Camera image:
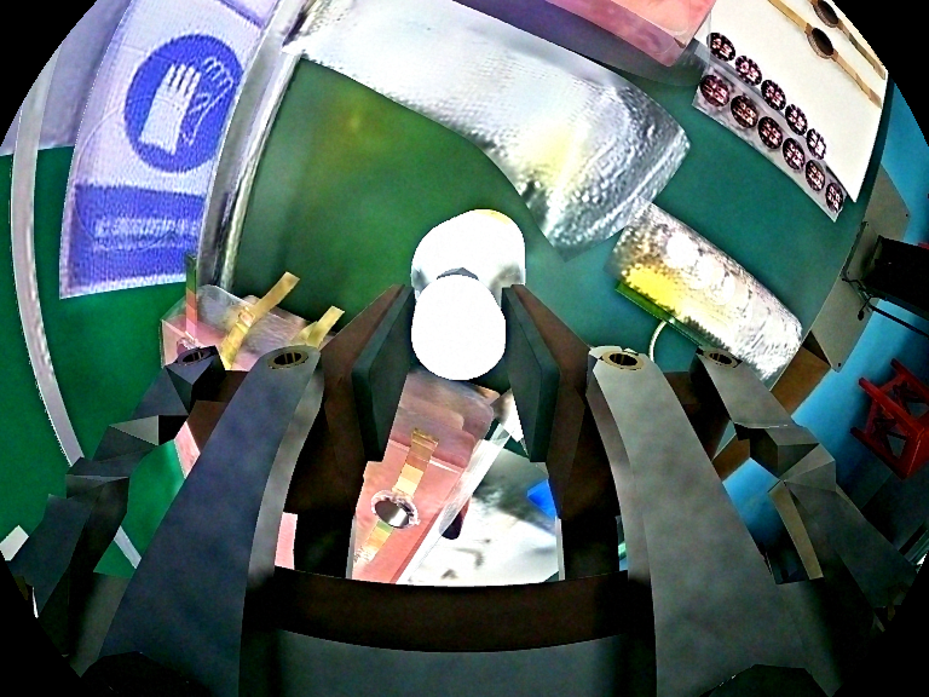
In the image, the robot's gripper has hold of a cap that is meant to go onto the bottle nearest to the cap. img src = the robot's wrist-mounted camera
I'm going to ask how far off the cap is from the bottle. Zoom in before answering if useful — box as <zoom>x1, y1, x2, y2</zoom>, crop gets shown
<zoom>370, 170, 600, 400</zoom>
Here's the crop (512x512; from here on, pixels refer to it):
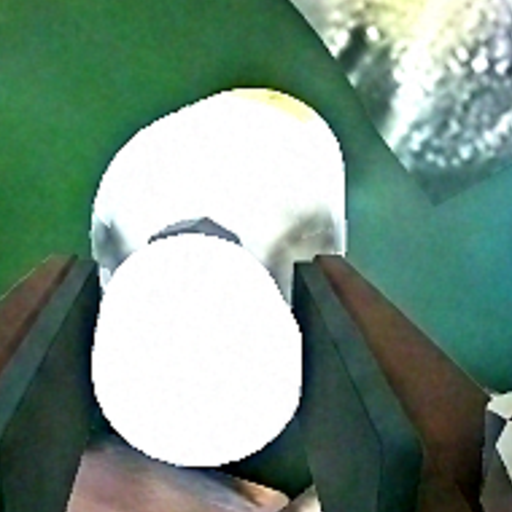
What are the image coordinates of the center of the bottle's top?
[183, 279]
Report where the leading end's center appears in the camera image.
[192, 326]
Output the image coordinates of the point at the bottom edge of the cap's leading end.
[192, 411]
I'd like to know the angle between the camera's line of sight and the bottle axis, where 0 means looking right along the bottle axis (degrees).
20
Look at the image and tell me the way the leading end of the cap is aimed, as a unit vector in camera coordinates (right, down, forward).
[-0.02, -0.39, 0.92]
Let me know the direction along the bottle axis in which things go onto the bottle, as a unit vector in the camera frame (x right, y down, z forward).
[0.22, -0.37, 0.90]
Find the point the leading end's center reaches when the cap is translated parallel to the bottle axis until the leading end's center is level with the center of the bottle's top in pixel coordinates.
[250, 256]
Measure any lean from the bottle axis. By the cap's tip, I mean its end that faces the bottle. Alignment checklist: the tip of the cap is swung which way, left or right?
left
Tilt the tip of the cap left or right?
Right
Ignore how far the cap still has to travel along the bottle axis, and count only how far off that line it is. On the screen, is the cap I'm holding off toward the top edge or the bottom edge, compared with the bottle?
top
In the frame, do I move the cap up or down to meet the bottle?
down
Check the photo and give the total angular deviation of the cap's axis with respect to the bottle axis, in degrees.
14
